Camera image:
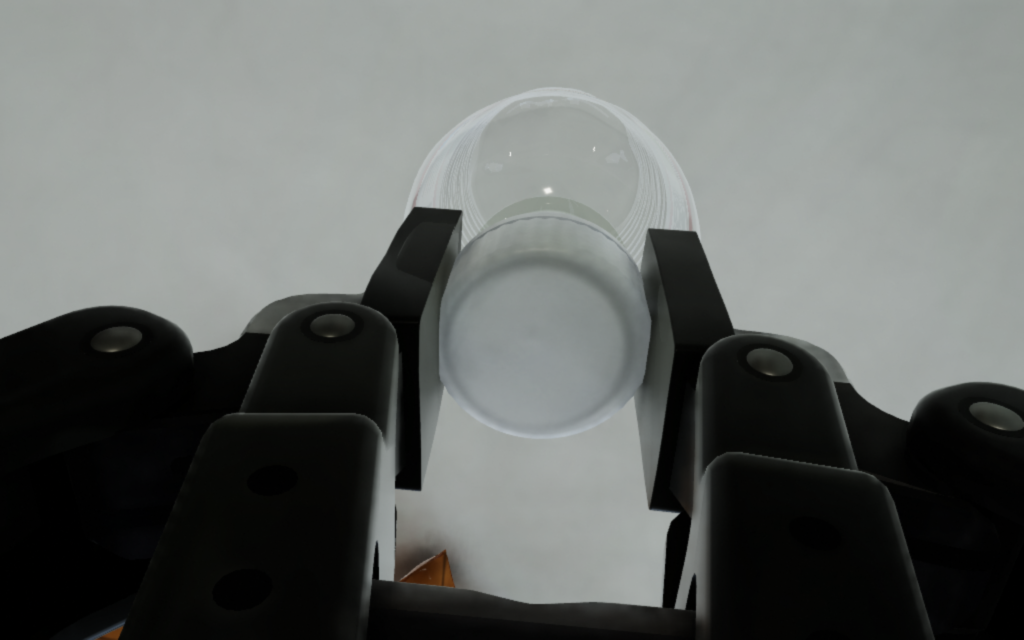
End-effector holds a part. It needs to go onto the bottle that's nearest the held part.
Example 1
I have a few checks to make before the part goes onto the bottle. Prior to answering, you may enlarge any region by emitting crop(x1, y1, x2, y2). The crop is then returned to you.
crop(210, 80, 630, 500)
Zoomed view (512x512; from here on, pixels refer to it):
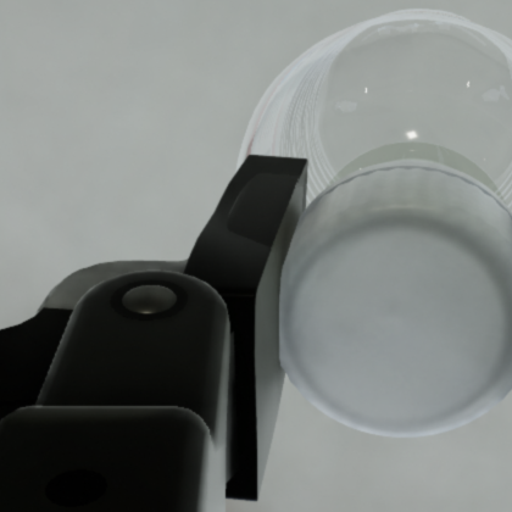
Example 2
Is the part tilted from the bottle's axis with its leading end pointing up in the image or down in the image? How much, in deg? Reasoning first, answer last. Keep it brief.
Leading end at (406, 277)
10 mm back along its center line: (405, 310)
If it were straight, that would be at (404, 301)
The difference has a component of 8.5 px down in the image
At about 8.95 px/mm, that's 8.5 / 8.95 = 0.9 mm
Its tail end leans asin(0.9 / 10) = 5° that way, so its leading end points up in the image
So: 5 degrees up
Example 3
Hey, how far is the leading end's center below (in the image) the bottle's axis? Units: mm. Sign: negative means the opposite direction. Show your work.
Leading end at (406, 277), bottle at (411, 244)
Gap along the axis ≈ 30.0 mm
Pushed straight on, it lands at (410, 223)
Its miss has a component of 21.0 px up in the image
Scale that way ≈ 6.78 px/mm
Offset = 21.0 / 6.78 = 3.1 mm
So: -3.1
